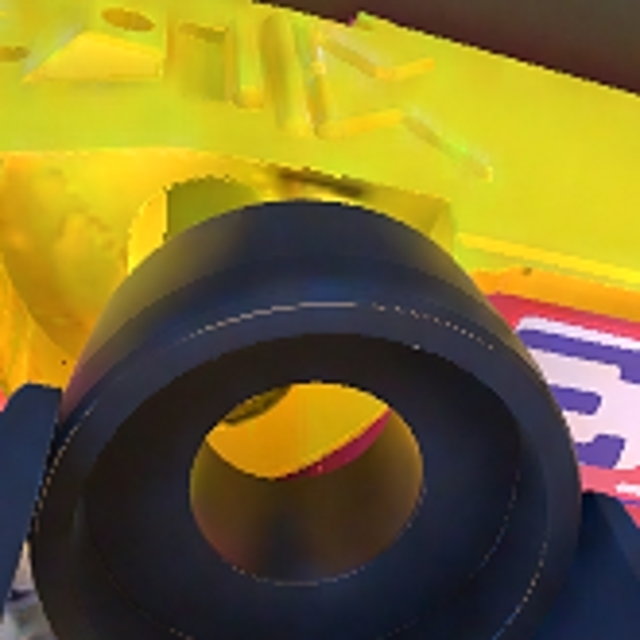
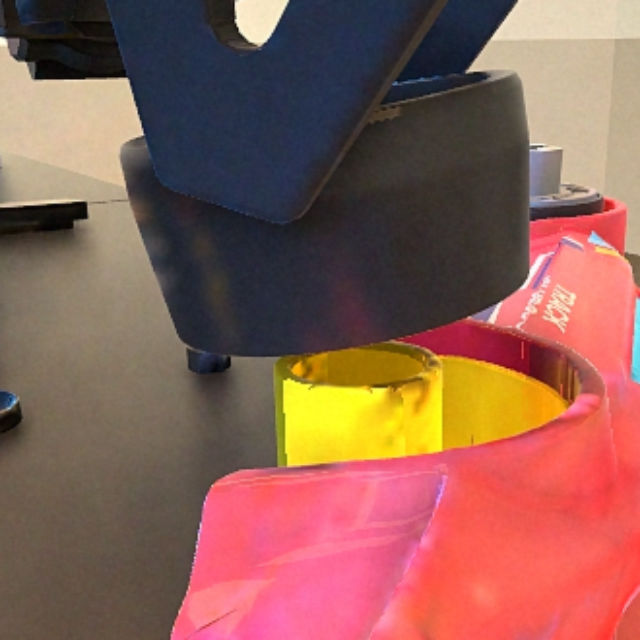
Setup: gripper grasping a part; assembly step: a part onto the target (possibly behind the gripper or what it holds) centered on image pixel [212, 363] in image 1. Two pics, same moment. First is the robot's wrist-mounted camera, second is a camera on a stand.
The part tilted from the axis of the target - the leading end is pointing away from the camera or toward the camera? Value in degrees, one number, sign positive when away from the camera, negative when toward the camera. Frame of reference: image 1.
9
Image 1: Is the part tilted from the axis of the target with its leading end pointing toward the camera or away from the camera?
Away
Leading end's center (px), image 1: [295, 391]
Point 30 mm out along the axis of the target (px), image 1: [217, 603]
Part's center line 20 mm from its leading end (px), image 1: [312, 522]
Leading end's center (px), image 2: [352, 295]
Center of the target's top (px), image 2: [357, 361]
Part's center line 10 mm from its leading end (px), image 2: [337, 216]
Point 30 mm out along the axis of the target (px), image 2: [352, 95]
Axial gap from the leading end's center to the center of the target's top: 5.9 mm
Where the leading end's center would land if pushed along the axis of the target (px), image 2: [352, 341]
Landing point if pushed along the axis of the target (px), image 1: [290, 355]
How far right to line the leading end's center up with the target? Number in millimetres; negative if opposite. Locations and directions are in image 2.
0.6
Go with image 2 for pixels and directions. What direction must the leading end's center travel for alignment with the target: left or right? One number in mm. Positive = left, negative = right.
-0.6
